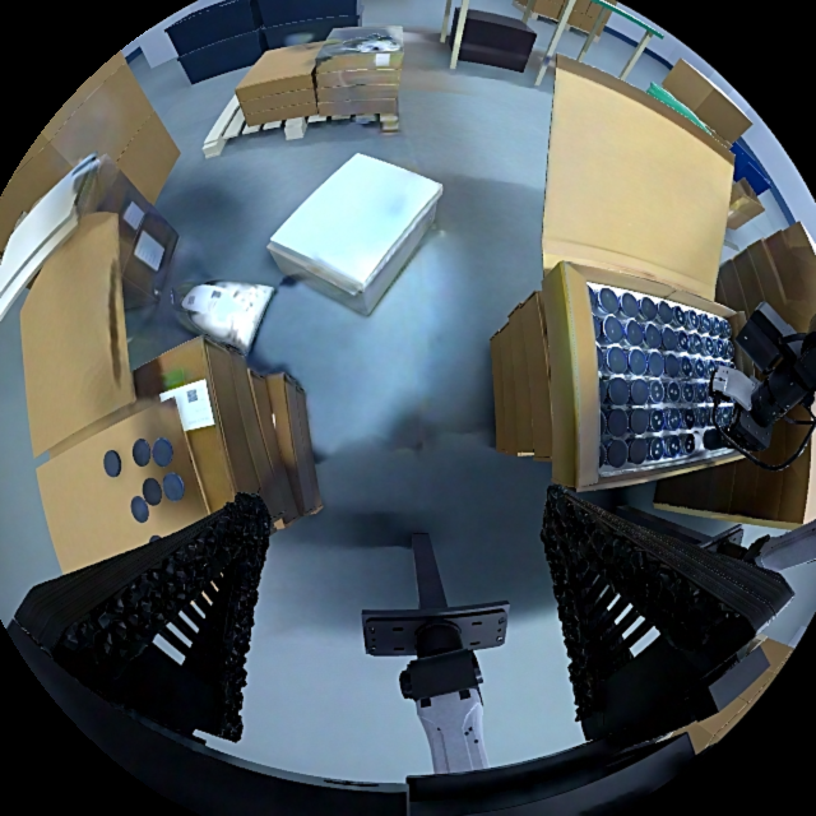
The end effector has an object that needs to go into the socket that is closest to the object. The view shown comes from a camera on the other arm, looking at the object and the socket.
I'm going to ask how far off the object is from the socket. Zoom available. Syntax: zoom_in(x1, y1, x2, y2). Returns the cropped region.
zoom_in(660, 380, 790, 510)
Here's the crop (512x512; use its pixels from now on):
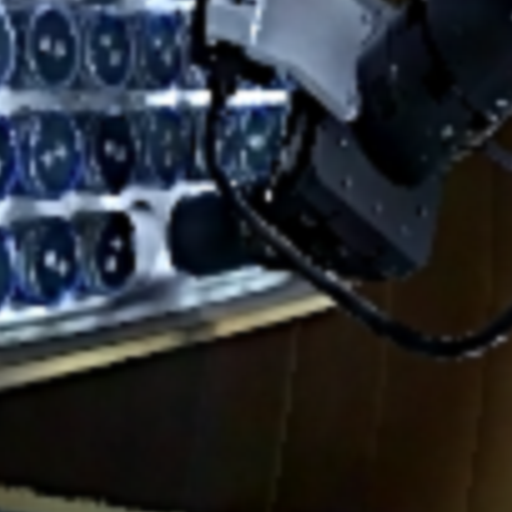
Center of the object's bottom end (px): [195, 237]
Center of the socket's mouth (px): [138, 243]
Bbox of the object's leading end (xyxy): [172, 196, 217, 279]
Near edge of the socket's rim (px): [115, 241]
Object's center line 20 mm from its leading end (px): [225, 229]
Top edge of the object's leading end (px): [191, 195]
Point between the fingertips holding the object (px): [267, 225]
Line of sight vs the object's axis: 53.3°
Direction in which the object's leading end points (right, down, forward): [0.03, 0.26, 0.97]
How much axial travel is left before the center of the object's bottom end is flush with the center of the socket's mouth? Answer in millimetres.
Hard to tell at this size: about 0 to 44 mm. A closer look would help.
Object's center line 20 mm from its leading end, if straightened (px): [227, 239]
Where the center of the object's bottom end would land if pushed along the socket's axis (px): [152, 234]
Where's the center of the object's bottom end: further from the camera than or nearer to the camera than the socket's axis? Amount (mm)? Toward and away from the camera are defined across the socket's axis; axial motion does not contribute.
Can't tell exactly from this view: somewhere between 3 mm further and 22 mm further. I'd look again from closer, or from another side.
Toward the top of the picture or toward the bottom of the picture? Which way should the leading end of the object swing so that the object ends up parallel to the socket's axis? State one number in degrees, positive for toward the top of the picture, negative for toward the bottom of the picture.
12.9
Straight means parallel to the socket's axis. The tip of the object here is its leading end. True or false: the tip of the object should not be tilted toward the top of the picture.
False
